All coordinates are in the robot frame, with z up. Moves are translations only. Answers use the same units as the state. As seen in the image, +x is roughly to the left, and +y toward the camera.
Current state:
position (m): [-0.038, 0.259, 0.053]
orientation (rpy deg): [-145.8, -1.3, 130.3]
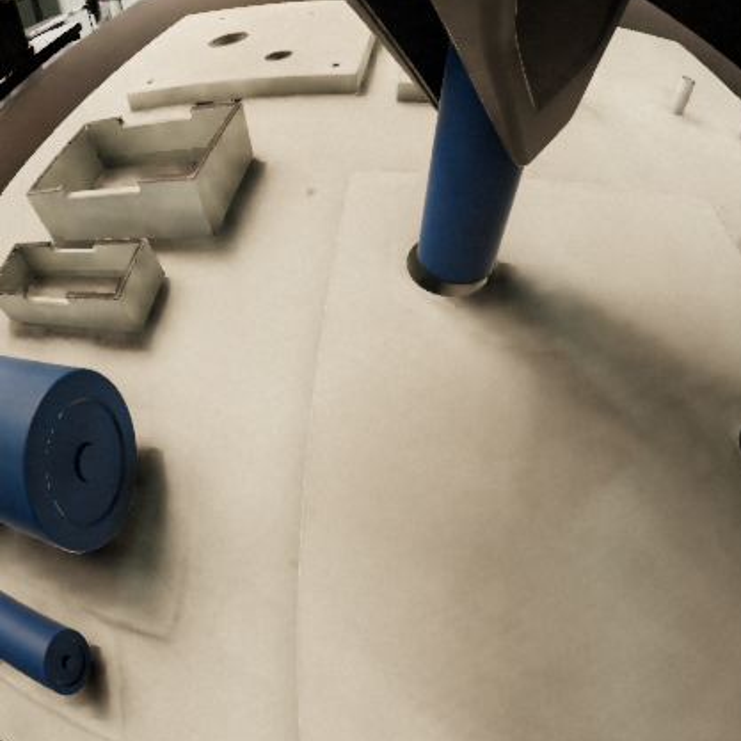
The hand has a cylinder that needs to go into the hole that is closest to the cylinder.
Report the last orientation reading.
[-145.8, -1.3, 130.3]

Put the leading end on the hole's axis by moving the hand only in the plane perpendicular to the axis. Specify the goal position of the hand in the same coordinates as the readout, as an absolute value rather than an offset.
[-0.037, 0.258, 0.053]
